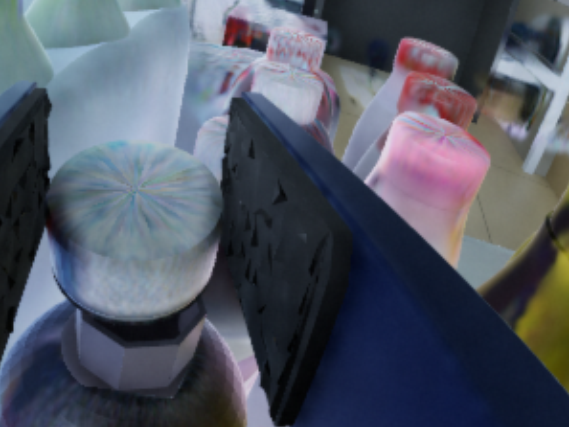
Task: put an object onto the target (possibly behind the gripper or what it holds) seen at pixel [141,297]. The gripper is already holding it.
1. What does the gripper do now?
Tilt the object's back end 4° to the right and 9° further from the camera, pivoting on its leading end. Shift the object 3.1 mm to the right and 4.5 mm nearer to the camera. Then push it straight on.
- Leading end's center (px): (132, 257)
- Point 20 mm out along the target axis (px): (155, 219)
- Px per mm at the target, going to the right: 5.0
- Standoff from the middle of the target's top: 6.4 mm
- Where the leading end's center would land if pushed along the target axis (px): (128, 279)
